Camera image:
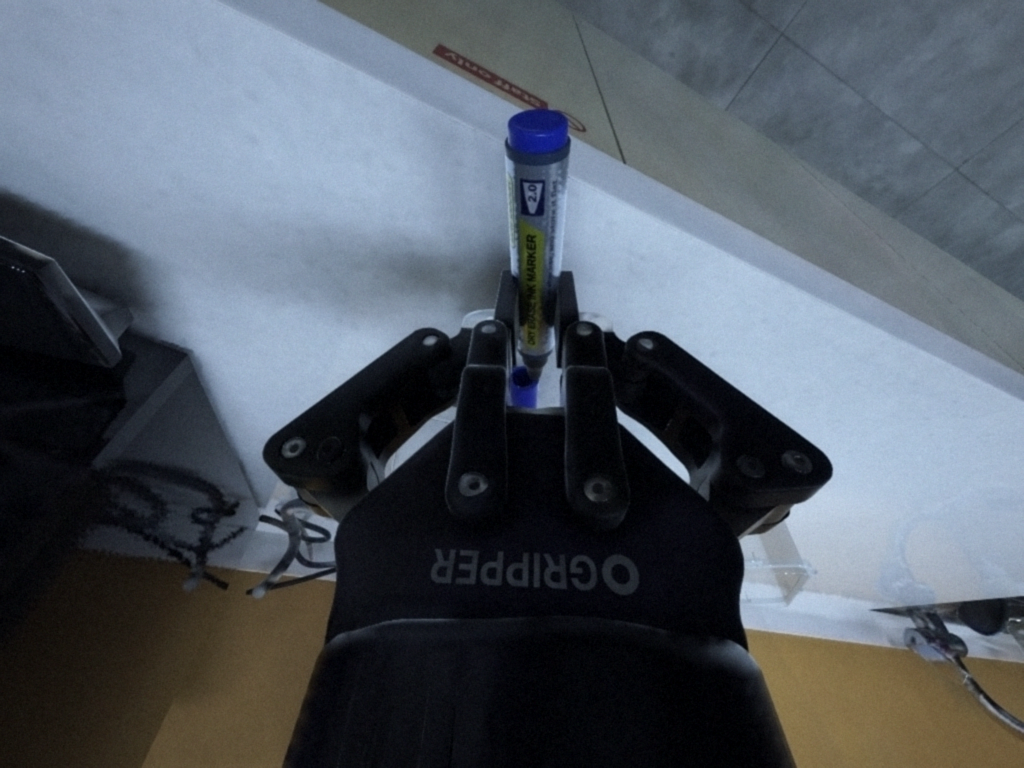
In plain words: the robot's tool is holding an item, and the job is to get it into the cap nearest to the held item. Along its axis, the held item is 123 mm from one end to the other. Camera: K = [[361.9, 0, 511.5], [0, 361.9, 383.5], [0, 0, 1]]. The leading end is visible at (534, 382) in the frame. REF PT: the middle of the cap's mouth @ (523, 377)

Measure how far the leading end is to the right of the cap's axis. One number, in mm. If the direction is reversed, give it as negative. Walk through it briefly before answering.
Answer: Leading end at (534, 382), cap at (523, 377)
Gap along the axis ≈ 5.9 mm
Pushed straight in, it lands at (534, 388)
Its miss has a component of 11.4 px to the right
Scale that way ≈ 1.76 px/mm
Offset = 11.4 / 1.76 = 6.5 mm
=> 6.5
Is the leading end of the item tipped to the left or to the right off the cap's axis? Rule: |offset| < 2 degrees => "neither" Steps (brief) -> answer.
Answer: Leading end at (534, 382)
50 mm back along its center line: (535, 316)
If it were straight, that would be at (536, 310)
The difference has a component of 0.8 px to the left
At about 2.29 px/mm, that's 0.8 / 2.29 = 0.3 mm
Its back end leans asin(0.3 / 50) = 0° that way
=> neither
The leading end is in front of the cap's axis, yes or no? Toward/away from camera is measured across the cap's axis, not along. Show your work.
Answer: Leading end at (534, 382), cap at (523, 377)
Gap along the axis ≈ 5.9 mm
Pushed straight in, it lands at (534, 388)
Its miss has a component of 10.7 px toward the viewer
Scale that way ≈ 1.38 px/mm
Offset = 10.7 / 1.38 = 7.8 mm
=> Yes
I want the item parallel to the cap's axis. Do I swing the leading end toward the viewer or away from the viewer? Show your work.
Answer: If it were straight, the item would be seen about 39° from end-on
It's seen about 35° from end-on
Its back end leans 39 - 35 = 4° toward the viewer, so its leading end points away from the viewer
=> Toward
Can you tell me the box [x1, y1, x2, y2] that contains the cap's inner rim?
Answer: [511, 368, 535, 387]
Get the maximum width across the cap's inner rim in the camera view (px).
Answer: 24
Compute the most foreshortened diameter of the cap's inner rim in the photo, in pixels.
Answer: 18
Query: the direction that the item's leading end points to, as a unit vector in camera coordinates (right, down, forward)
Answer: [0.04, 0.57, 0.82]
